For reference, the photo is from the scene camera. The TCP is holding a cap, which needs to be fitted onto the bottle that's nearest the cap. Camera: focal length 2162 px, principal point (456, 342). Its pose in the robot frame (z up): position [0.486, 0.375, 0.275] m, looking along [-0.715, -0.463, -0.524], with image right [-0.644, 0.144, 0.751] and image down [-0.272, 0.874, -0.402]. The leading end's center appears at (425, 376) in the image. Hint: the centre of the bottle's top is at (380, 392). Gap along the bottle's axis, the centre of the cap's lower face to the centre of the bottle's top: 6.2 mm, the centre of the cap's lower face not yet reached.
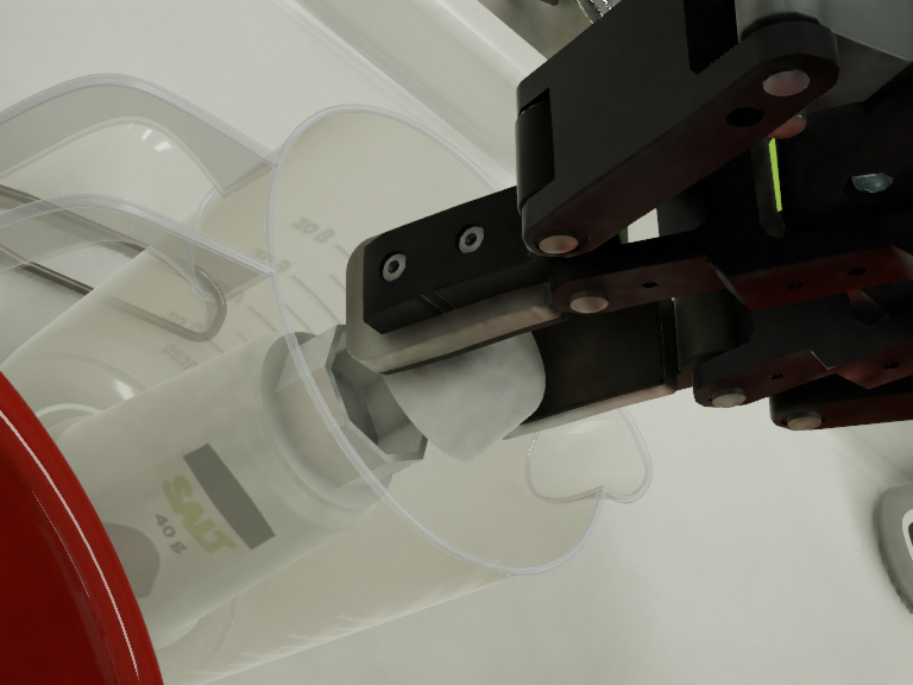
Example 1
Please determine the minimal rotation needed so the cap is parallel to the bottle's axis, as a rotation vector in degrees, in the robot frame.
[-9, 7, 0]
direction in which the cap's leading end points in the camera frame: [-0.79, 0.50, 0.35]

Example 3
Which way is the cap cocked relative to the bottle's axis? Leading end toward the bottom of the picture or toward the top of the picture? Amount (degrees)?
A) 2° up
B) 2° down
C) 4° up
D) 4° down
D

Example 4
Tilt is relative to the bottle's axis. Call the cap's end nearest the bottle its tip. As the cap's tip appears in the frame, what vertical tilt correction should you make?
Tip tilted up
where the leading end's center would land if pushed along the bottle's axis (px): (398, 391)

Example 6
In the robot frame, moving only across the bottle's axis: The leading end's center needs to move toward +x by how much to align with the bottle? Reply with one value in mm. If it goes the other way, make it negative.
4.7

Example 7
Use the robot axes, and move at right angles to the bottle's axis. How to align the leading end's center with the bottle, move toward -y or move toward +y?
+y

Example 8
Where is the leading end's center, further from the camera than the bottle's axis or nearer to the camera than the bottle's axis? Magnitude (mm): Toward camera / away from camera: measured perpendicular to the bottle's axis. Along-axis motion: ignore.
further, 4.8 mm

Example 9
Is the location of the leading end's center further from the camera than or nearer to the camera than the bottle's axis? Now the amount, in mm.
further, 4.8 mm
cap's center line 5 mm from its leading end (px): (449, 361)
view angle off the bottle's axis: 56°

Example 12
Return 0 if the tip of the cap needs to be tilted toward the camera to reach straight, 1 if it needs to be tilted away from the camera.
1

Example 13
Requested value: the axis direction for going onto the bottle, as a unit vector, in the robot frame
[0.00, 0.00, -1.00]
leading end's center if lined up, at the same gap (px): (408, 377)
